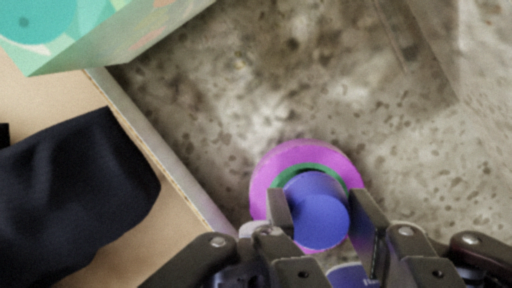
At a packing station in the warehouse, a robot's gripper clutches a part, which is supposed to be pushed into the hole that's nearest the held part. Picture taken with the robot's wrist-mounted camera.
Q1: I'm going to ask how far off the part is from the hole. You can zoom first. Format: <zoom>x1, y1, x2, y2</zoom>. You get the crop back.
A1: <zoom>250, 120, 380, 250</zoom>
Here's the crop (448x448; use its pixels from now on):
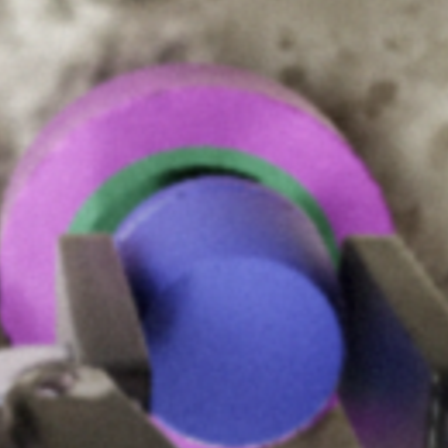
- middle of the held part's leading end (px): [214, 284]
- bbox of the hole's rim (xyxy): [74, 165, 321, 395]
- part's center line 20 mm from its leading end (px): [237, 348]
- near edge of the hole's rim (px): [159, 172]
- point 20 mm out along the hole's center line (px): [218, 343]
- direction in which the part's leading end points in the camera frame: [0.00, -0.25, 0.97]
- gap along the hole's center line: 12 mm
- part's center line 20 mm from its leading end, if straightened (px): [237, 349]
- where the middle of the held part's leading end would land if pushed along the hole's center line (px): [202, 251]

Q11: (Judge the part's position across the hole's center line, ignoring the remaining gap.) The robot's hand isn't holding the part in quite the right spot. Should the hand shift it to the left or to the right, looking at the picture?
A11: It should shift it to the left.

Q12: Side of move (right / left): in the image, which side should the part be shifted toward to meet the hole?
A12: Left

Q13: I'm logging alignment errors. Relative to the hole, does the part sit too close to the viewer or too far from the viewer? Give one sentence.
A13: It sits too close to the viewer.

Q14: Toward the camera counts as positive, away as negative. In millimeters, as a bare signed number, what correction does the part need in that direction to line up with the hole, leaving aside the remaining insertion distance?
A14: -4

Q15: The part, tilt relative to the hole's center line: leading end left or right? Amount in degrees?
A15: 0 deg
